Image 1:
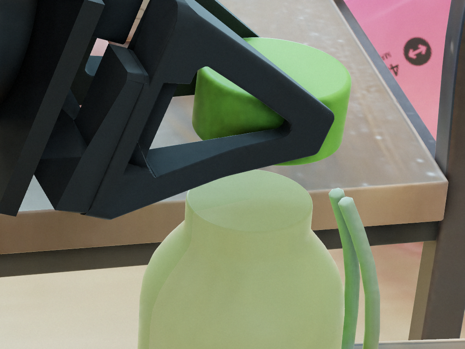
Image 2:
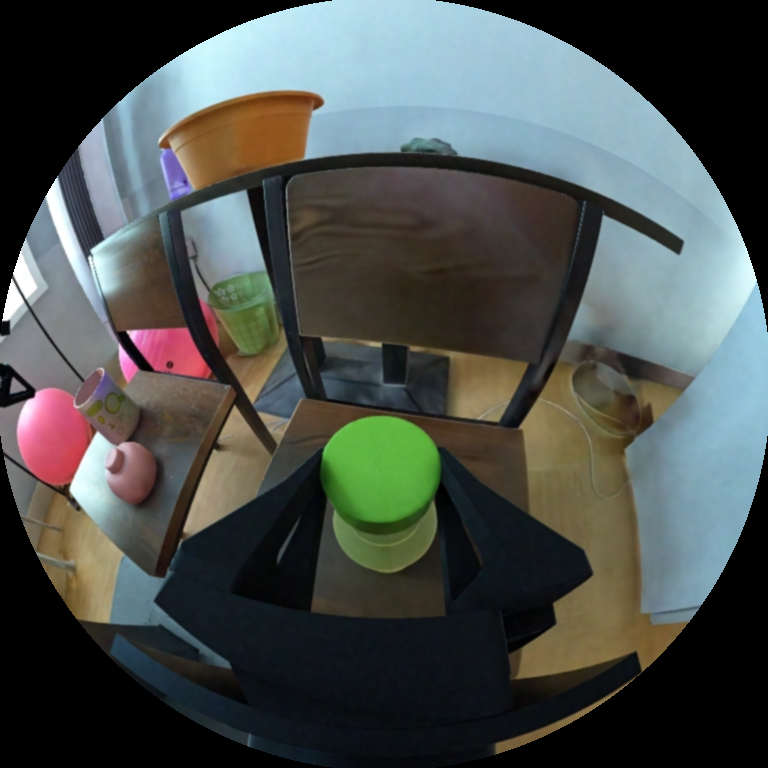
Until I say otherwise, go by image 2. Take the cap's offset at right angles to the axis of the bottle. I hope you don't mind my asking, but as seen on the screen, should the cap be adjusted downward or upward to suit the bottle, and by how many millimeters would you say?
Downward, 4.7 mm
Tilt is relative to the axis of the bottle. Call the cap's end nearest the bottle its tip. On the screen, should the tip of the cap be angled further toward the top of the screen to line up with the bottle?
Yes
